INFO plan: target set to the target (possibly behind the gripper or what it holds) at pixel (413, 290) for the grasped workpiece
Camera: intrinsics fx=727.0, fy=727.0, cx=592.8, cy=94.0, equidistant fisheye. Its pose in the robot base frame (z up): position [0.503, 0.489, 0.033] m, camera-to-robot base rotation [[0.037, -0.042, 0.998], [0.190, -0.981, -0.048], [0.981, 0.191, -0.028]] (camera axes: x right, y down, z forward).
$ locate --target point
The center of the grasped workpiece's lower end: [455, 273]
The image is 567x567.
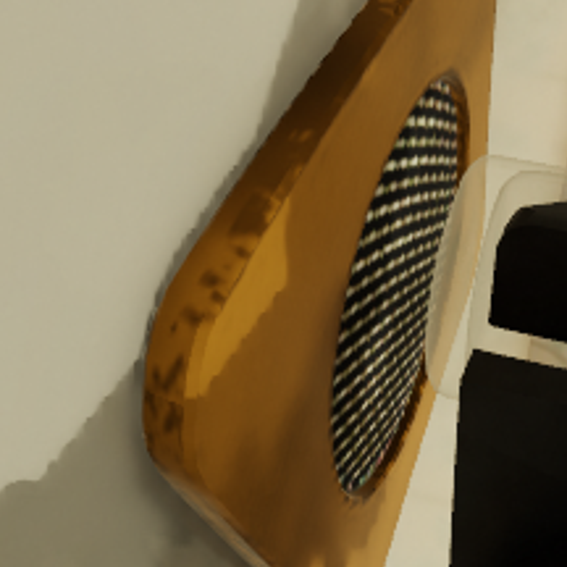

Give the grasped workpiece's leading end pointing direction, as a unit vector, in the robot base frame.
[0.01, -0.02, -1.00]
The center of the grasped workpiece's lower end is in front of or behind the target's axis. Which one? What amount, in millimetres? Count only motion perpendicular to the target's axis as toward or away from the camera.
Can't tell exactly from this view: somewhere between 14.0 mm behind and 26.0 mm behind. A closer look or another angle would help.
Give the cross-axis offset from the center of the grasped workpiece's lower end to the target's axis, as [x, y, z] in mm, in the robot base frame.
[-20.4, 0.5, 0.0]
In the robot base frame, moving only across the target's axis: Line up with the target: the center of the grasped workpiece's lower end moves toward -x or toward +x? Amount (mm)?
-x, 20.4 mm
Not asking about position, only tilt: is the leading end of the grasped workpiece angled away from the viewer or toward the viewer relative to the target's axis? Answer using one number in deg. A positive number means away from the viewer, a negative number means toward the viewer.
0.9
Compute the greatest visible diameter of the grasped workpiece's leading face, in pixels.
236 px
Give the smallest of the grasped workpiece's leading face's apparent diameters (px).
44 px
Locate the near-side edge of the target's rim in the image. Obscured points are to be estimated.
[349, 280]
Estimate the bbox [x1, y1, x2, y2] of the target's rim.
[333, 77, 468, 495]
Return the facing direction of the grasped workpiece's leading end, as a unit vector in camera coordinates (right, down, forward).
[-0.98, -0.17, 0.04]
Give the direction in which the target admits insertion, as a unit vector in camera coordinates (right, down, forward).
[-0.98, -0.19, 0.03]
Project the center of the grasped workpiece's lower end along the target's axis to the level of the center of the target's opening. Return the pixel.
[434, 268]
